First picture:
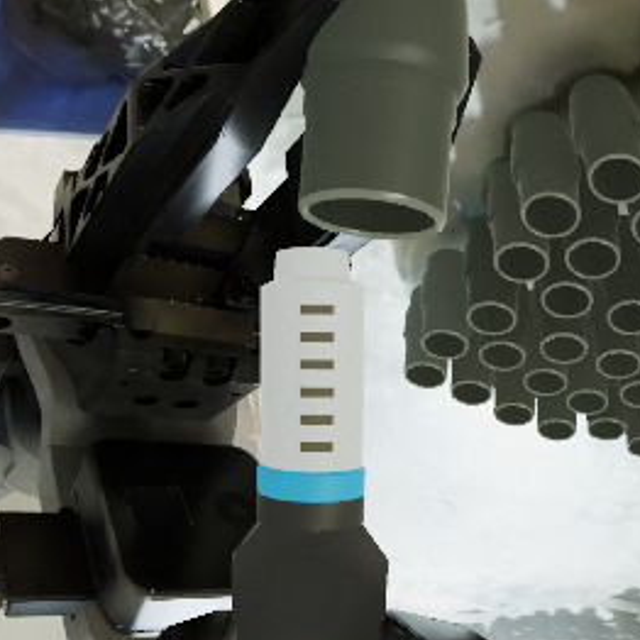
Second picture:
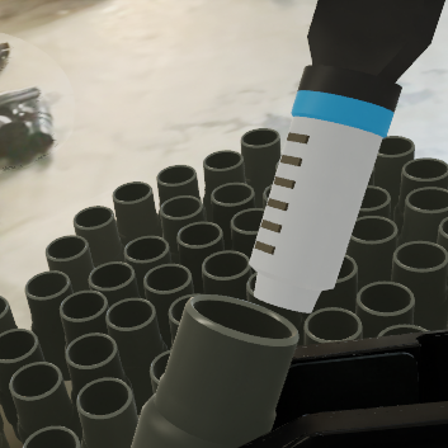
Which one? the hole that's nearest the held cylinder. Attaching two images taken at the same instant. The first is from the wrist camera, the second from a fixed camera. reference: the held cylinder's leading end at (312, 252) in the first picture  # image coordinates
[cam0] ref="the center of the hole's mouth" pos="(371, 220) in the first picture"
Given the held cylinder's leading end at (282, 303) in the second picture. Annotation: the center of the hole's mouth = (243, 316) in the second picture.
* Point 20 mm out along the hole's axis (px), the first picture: (359, 357)
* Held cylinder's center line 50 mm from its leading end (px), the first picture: (308, 595)
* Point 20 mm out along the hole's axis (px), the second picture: (277, 209)
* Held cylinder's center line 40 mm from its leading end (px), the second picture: (356, 65)
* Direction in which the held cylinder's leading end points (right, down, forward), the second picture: [-0.25, 0.95, 0.20]
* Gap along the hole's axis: 5.8 mm
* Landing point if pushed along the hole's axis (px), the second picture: (272, 334)
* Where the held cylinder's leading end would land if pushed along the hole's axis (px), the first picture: (315, 214)
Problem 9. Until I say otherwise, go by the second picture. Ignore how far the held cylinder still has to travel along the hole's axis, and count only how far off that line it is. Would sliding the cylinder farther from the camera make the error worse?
No
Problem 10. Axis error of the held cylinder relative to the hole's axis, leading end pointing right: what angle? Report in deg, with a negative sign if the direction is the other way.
1
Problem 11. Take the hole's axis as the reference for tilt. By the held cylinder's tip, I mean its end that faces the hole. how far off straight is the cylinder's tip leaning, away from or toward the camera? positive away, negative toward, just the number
-7°
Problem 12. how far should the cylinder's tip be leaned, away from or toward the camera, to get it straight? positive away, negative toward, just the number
+7°
